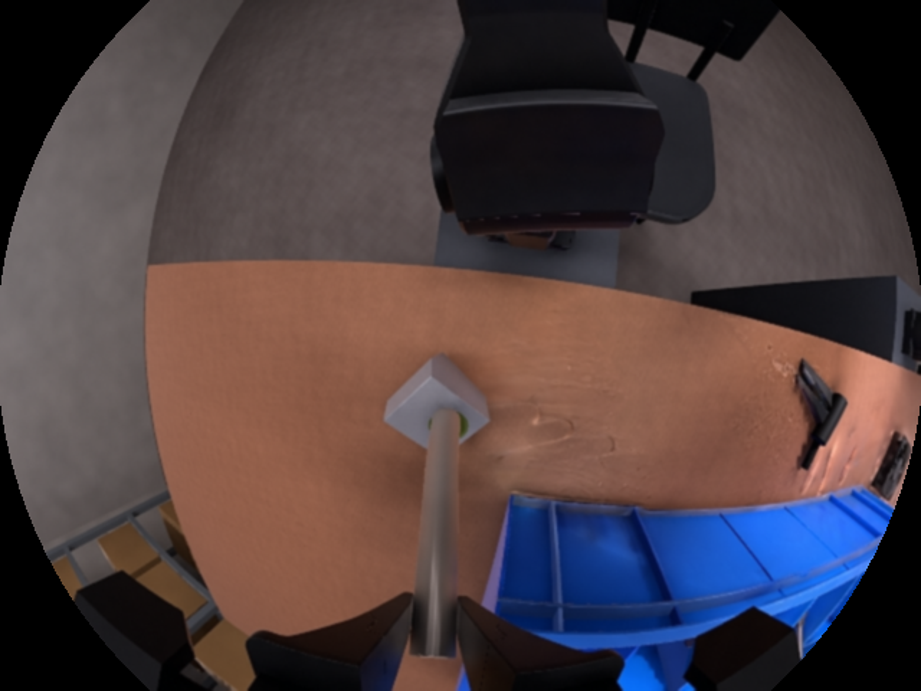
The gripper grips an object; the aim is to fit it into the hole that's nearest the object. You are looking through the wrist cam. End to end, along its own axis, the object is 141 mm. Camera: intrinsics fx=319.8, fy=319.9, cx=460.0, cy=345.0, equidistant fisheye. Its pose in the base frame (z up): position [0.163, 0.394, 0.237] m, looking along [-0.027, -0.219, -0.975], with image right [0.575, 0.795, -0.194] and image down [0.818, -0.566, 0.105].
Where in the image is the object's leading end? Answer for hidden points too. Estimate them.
[446, 417]

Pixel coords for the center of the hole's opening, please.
[448, 426]

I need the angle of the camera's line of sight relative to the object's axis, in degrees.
45

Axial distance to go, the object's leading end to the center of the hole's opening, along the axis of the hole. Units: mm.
7.6 mm

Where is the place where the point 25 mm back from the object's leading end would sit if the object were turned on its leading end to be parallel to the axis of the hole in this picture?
[447, 443]

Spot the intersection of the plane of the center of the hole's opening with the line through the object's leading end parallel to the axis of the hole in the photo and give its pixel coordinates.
[445, 409]

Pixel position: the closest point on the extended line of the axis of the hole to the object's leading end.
[448, 433]

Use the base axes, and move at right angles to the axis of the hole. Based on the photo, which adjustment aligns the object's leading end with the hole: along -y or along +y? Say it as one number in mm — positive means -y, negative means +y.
7.6

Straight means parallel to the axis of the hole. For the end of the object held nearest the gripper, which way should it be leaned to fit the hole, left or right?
right

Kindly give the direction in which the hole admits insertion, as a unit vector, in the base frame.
[-0.42, 0.00, -0.91]

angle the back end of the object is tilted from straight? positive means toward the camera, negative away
-6°

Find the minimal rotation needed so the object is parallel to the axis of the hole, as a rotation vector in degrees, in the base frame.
[-7, -3, 3]

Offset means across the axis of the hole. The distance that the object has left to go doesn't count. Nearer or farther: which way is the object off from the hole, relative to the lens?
Nearer

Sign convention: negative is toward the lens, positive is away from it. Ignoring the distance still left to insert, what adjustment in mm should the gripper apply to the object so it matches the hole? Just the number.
14.5

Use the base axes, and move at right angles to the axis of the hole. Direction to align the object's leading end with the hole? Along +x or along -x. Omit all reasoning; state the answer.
+x

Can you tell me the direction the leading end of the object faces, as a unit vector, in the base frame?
[-0.46, 0.13, -0.88]
